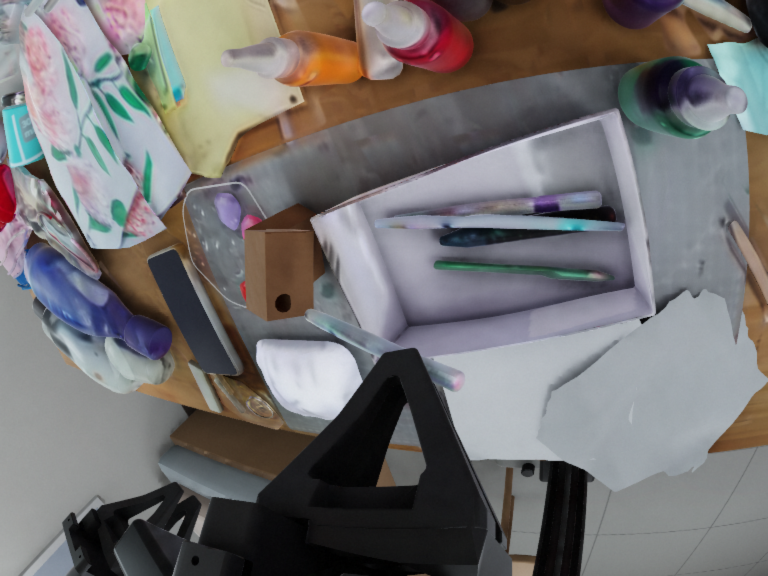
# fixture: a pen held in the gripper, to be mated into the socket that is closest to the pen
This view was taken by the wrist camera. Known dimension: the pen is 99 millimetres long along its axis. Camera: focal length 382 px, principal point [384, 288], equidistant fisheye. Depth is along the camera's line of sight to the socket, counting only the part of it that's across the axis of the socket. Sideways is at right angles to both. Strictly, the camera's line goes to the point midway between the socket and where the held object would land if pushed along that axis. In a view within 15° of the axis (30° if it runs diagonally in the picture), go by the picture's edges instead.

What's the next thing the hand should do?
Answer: Tilt the pen's rear end 5° closer to the camera, pivoting on its leading end. Move the pen 3.1 mm closer to the camera. Then slide it straight in.
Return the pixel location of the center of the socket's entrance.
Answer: [283, 303]
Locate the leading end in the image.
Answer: [308, 313]
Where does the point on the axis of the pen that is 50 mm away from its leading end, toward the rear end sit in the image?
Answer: [370, 343]
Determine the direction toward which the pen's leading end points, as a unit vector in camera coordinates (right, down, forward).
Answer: [-0.69, -0.21, 0.69]
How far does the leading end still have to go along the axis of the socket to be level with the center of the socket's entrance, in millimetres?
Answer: 24.7 mm
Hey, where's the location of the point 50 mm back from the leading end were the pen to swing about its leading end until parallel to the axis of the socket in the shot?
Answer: [364, 339]
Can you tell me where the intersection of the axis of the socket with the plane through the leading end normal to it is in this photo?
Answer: [303, 312]
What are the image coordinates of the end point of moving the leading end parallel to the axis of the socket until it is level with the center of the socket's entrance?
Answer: [288, 304]
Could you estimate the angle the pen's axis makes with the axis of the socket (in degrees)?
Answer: 5°
